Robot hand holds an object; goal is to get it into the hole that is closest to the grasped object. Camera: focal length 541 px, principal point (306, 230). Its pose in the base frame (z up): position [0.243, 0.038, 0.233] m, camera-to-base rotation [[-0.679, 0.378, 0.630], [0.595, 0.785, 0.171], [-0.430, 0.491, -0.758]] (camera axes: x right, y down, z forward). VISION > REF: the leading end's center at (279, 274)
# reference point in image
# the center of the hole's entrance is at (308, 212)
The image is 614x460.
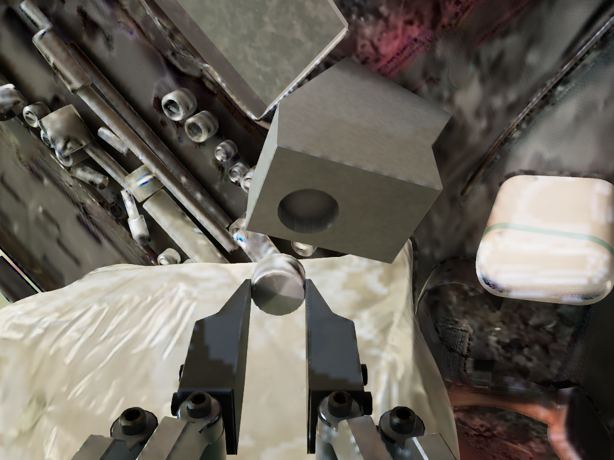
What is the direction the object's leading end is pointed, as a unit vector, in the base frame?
[0.40, -0.22, -0.89]
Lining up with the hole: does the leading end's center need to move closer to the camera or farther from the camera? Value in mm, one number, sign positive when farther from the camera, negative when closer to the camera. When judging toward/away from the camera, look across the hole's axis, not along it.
-7.5
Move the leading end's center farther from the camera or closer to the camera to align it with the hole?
closer
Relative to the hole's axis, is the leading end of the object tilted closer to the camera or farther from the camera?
farther
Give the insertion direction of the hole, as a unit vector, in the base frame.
[0.18, -0.44, -0.88]
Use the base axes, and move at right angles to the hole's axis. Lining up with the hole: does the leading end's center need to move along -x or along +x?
-x
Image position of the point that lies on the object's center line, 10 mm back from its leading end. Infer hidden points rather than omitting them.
(278, 290)
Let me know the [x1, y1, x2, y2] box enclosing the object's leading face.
[253, 252, 305, 296]
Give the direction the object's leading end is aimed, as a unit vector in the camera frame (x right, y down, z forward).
[-0.02, -0.46, 0.89]
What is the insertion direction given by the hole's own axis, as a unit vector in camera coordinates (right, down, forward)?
[0.00, -0.71, 0.70]
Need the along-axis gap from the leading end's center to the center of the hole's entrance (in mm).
24.1 mm
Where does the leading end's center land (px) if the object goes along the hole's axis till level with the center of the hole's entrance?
(281, 226)
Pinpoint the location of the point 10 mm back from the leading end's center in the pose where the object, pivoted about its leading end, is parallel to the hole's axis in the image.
(278, 297)
